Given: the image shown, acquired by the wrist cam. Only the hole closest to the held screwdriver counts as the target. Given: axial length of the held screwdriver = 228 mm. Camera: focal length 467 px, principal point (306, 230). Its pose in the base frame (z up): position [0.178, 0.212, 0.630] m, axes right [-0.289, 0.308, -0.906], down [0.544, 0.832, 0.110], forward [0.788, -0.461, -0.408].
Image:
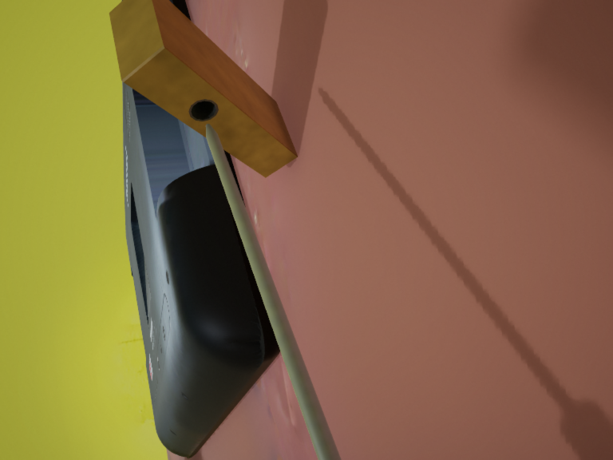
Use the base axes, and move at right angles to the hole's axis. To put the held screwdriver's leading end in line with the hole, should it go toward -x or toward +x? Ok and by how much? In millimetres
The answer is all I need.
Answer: 1.7 mm +x
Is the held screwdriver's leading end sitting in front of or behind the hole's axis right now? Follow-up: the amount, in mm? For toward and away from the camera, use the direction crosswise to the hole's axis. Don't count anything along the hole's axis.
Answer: 1.8 mm in front
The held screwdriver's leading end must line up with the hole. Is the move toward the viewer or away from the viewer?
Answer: Away
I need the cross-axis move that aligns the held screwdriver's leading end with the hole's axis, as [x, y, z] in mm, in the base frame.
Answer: [1.7, 0.0, -0.6]
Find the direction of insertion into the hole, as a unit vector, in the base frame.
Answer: [0.00, -1.00, 0.00]
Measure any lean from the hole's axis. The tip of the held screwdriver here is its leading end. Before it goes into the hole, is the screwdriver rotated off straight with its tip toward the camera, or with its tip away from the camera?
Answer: It's rotated with its tip away from the camera.
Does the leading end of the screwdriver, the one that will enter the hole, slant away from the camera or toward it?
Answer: away
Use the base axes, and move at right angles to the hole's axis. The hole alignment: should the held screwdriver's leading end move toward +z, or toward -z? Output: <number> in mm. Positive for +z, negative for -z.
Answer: -0.6
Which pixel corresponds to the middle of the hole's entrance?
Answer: (203, 110)
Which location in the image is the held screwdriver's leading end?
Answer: (208, 125)
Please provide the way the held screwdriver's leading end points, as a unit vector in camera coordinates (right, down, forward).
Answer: [-0.33, -0.69, 0.64]
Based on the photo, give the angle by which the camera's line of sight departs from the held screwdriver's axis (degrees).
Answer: 34
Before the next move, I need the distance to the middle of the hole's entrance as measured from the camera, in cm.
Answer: 18.0 cm
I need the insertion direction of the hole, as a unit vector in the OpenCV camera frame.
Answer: [-0.31, -0.83, 0.46]
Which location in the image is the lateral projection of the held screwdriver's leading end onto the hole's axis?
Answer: (209, 128)
